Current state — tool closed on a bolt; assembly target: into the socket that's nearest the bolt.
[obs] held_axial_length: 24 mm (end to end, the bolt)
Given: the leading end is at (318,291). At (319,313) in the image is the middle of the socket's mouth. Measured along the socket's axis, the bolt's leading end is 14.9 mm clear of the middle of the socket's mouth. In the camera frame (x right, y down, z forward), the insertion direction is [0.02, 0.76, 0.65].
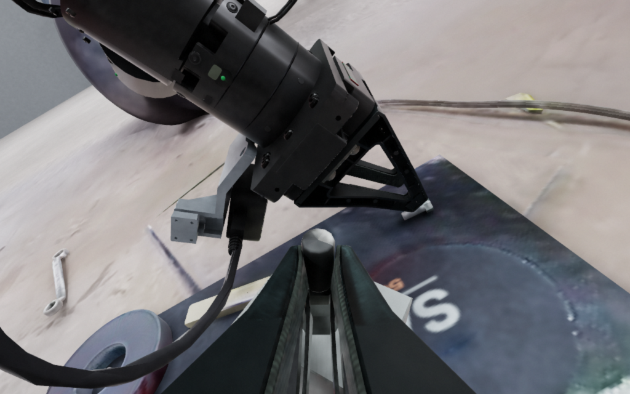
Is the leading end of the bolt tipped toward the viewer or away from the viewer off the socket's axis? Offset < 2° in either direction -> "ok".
ok

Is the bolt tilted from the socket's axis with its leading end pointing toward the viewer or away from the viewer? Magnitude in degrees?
1° away

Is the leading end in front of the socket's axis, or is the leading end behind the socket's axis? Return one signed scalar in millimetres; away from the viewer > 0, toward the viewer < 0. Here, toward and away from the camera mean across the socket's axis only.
-2

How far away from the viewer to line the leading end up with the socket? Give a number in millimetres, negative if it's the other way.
2
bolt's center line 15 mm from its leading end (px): (318,261)
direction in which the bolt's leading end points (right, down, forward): [0.00, 0.75, 0.66]
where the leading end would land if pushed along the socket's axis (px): (319,317)
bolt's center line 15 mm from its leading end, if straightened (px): (317,260)
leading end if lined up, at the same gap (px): (318,287)
